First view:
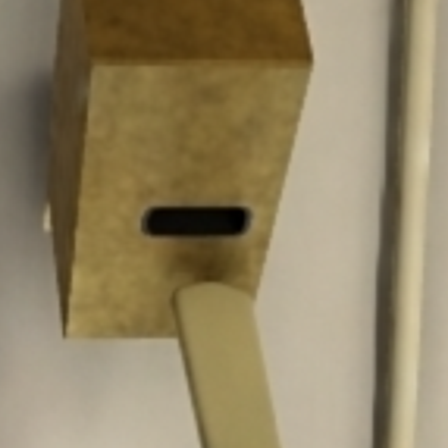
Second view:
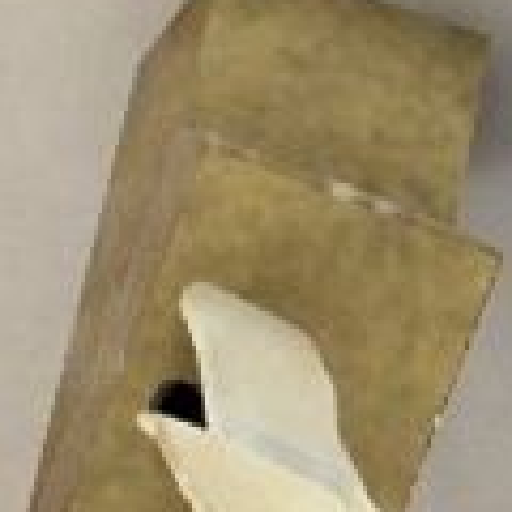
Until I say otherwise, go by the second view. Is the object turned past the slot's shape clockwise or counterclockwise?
clockwise

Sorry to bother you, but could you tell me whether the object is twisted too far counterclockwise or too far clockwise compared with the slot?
Clockwise

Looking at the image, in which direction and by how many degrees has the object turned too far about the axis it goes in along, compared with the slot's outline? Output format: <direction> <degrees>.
clockwise 6

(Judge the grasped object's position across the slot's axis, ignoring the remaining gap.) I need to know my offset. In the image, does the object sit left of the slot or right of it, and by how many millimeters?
Right of it, 0.8 mm

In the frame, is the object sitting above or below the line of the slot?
Above

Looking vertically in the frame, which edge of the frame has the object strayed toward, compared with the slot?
The top edge
